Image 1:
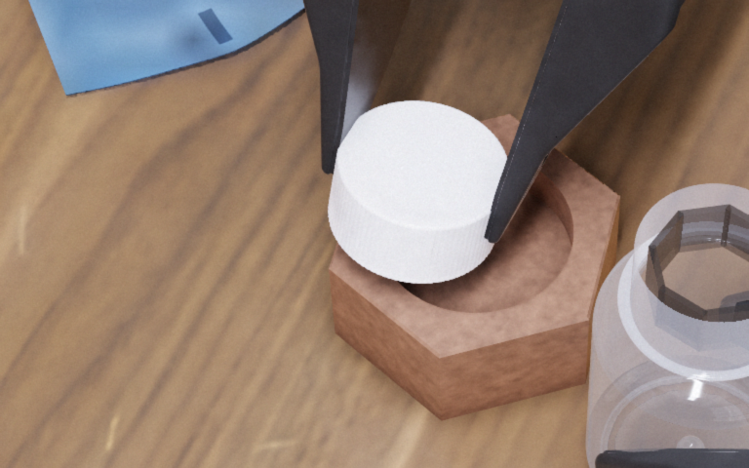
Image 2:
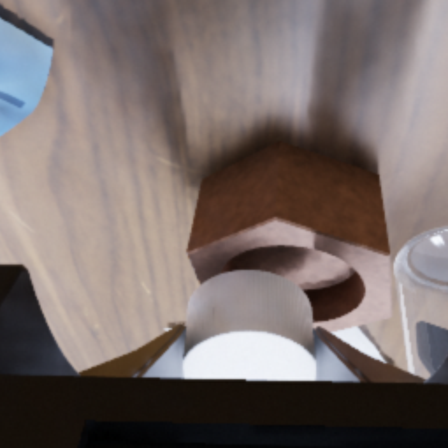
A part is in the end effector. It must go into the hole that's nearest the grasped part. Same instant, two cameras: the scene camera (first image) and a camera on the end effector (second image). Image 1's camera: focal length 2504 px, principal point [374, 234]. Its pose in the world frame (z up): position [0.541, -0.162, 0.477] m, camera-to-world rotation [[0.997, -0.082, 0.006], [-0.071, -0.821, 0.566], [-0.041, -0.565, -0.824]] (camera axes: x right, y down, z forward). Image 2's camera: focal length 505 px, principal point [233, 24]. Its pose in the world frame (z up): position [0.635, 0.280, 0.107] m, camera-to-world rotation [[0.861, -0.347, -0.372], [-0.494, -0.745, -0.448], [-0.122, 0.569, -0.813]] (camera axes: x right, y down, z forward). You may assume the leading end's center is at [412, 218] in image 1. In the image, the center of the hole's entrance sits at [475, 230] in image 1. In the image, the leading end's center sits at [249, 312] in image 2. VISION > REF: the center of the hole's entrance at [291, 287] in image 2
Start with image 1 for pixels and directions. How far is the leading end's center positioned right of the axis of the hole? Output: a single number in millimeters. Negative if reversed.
-13.5

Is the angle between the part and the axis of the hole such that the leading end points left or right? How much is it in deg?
9° left

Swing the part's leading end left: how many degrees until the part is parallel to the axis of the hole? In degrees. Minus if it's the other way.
-9

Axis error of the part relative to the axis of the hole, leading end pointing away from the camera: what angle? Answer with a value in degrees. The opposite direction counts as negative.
-6

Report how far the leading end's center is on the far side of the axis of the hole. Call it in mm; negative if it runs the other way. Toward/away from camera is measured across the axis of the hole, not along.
-0.3
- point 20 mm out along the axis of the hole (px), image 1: [474, 176]
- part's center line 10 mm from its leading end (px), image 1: [419, 187]
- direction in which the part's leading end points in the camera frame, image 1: [-0.12, 0.65, 0.75]
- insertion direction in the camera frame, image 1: [0.04, 0.56, 0.82]
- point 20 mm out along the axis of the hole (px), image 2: [289, 362]
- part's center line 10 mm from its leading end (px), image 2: [249, 346]
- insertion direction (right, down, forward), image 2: [0.12, -0.57, 0.81]
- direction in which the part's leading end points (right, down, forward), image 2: [0.03, -0.43, 0.90]
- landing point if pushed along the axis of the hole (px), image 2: [251, 293]
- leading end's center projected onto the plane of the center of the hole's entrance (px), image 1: [413, 233]
